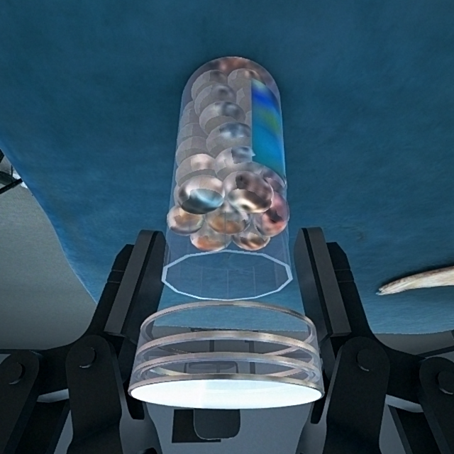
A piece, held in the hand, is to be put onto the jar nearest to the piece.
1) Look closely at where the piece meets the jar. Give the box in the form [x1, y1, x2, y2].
[100, 184, 370, 454]
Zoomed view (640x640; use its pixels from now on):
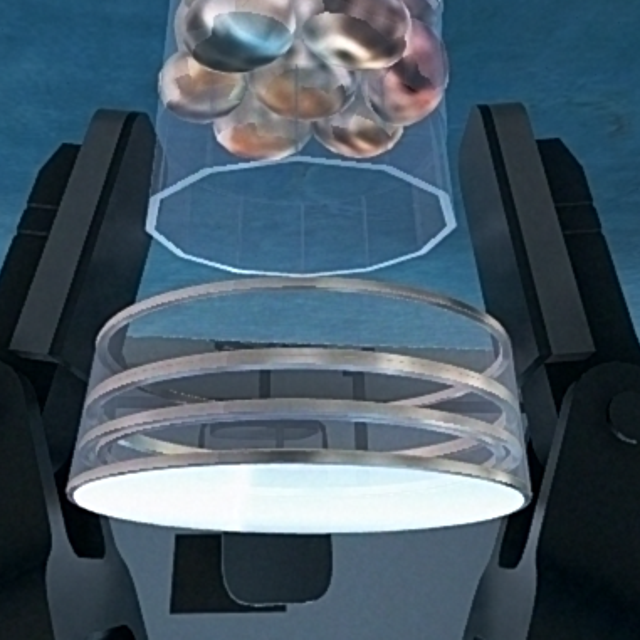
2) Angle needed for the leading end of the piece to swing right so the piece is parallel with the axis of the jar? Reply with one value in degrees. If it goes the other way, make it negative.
-1
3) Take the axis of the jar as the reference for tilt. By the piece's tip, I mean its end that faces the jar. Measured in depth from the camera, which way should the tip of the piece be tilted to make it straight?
Toward the camera
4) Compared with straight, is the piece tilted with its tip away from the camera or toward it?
It's tilted with its tip away from the camera.
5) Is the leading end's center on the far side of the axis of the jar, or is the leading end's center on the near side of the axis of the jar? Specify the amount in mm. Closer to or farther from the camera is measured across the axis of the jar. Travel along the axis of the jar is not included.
4.9 mm to the near side
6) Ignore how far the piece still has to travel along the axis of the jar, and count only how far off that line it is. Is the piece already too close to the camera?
Yes
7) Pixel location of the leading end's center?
(303, 357)
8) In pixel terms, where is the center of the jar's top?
(300, 227)
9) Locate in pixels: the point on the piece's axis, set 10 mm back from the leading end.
(303, 436)
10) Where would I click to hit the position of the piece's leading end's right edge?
(505, 358)
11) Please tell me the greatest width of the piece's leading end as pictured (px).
414
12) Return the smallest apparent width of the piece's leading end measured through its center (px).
135
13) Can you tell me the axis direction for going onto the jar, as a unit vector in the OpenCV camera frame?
[-0.01, -0.85, 0.53]
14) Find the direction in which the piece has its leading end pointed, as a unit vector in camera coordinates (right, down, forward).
[0.01, -0.79, 0.61]
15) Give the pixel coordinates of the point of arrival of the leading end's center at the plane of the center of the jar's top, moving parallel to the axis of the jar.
(302, 215)
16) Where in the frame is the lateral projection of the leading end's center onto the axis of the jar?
(301, 364)
